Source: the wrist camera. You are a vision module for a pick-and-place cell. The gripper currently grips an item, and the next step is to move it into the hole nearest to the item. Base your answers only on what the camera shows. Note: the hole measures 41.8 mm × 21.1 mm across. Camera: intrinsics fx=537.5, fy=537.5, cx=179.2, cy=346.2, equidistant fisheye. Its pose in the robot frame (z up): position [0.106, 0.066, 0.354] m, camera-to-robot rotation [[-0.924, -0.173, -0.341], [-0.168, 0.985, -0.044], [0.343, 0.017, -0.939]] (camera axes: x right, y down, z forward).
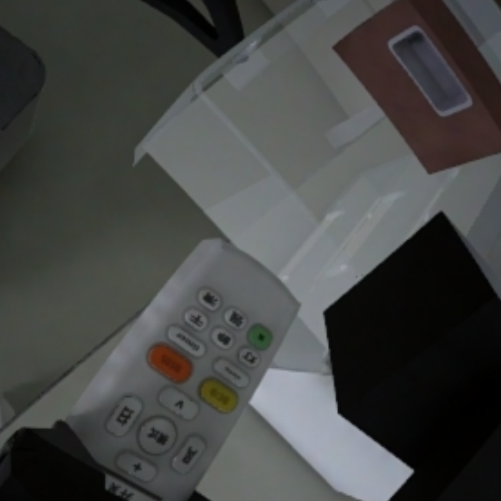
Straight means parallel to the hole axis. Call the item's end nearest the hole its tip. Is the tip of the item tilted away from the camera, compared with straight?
No

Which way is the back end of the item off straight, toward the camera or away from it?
Away from the camera, by 11°.

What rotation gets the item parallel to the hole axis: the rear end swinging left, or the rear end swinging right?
left

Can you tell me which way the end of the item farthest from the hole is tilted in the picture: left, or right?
Right

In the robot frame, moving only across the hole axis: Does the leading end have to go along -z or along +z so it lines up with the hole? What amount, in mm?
-z, 1 mm

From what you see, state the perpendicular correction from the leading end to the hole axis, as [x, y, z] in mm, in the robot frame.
[0.2, -0.1, -0.6]

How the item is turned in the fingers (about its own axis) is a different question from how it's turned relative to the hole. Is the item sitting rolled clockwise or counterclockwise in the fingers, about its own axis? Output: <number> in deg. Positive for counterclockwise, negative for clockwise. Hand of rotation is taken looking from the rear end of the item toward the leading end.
-2

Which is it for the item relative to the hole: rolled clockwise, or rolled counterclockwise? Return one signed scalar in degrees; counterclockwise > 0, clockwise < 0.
-3

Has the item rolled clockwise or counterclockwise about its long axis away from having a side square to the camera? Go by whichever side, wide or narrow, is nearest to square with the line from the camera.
clockwise

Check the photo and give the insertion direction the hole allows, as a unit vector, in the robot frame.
[-0.56, -0.83, 0.00]
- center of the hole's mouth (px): (430, 72)
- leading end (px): (256, 266)
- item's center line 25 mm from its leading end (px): (216, 326)
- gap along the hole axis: 144 mm
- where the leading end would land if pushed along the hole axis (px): (431, 72)
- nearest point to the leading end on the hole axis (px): (255, 266)
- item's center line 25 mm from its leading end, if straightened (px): (209, 317)
